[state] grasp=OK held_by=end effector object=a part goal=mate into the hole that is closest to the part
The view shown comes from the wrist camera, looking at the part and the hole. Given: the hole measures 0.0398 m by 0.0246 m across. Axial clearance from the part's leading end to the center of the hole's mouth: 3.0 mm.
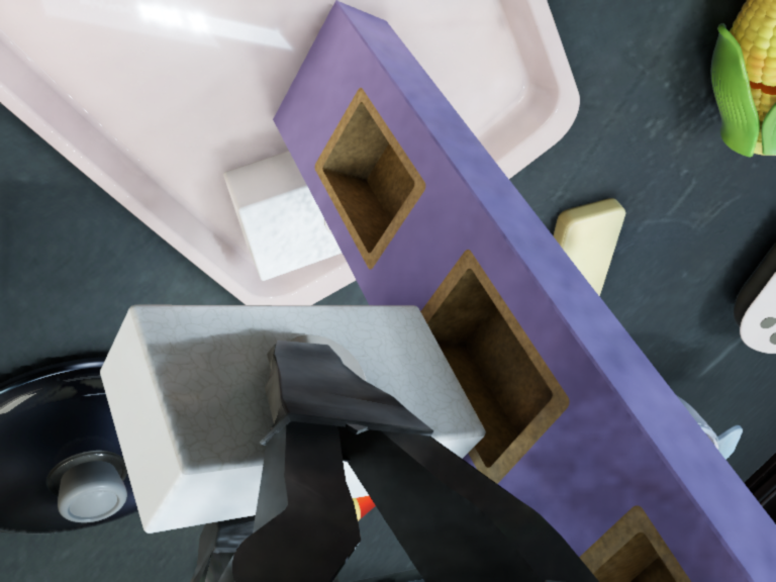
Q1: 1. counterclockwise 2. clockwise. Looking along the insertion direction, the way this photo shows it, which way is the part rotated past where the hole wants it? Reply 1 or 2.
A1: 2
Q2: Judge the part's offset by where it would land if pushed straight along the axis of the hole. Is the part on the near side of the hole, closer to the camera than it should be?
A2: No
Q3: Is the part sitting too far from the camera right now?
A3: Yes
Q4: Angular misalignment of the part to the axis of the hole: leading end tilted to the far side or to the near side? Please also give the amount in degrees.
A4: 1° to the far side
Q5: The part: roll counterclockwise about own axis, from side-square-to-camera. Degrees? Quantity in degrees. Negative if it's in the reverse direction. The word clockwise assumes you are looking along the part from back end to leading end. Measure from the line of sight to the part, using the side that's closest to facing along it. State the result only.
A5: 32
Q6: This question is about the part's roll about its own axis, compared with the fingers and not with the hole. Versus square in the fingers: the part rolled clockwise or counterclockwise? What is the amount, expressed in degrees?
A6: 7° clockwise
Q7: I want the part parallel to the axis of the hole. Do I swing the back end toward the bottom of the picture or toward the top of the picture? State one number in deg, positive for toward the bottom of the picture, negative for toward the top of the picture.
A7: -7
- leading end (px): (428,392)
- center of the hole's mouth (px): (478,364)
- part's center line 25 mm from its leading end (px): (341,400)
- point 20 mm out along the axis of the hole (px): (410,357)
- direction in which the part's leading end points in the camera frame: [0.78, 0.01, 0.62]
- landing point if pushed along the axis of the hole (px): (438,393)
